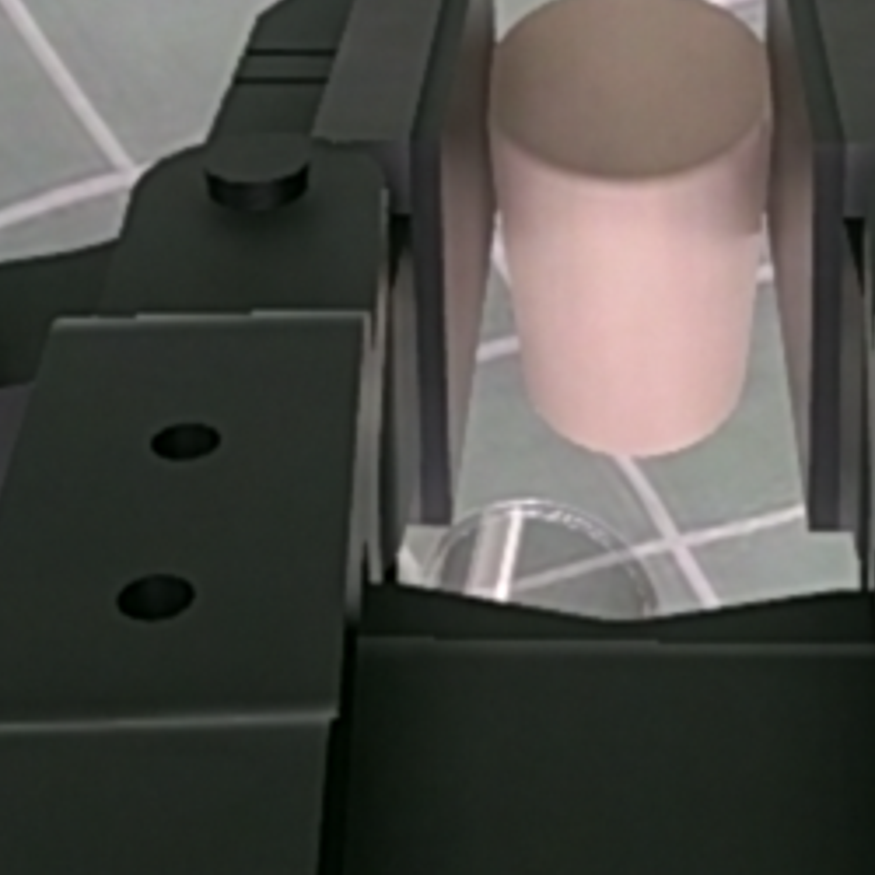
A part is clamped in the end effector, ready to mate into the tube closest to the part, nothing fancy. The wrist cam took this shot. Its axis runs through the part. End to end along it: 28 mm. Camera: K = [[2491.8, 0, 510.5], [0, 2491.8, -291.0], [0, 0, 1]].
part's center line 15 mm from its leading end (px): (631, 219)
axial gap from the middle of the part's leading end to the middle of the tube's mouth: 31.2 mm
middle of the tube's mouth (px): (539, 603)

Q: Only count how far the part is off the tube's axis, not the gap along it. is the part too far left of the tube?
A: no

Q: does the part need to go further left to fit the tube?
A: yes

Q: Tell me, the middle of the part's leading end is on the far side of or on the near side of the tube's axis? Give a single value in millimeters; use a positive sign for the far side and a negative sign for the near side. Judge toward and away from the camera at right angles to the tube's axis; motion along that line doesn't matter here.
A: -2.6

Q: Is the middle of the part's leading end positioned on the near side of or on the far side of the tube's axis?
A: near side

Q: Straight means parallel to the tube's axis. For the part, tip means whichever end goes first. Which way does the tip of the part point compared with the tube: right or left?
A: Right

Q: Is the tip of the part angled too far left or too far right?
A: Too far right
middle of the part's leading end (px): (634, 371)
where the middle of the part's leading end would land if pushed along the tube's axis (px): (560, 639)
